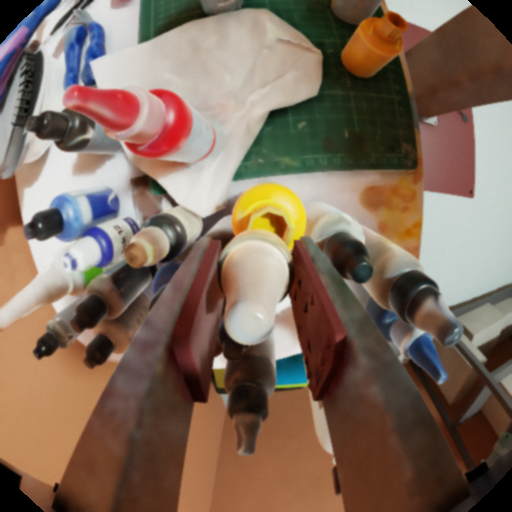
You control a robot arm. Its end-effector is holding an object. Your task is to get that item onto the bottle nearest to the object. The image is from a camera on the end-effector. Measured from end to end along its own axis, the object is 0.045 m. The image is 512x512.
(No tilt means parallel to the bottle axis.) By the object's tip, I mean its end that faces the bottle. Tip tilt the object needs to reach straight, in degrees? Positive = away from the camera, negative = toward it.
-9°
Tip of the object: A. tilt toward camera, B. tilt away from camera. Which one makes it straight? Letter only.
A
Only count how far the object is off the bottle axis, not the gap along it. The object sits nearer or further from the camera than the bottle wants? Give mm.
Further, 8.3 mm.
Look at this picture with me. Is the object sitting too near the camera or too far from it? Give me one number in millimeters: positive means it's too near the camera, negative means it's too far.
-8.3 mm
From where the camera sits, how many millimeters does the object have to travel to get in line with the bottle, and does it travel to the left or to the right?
4.2 mm, to the right
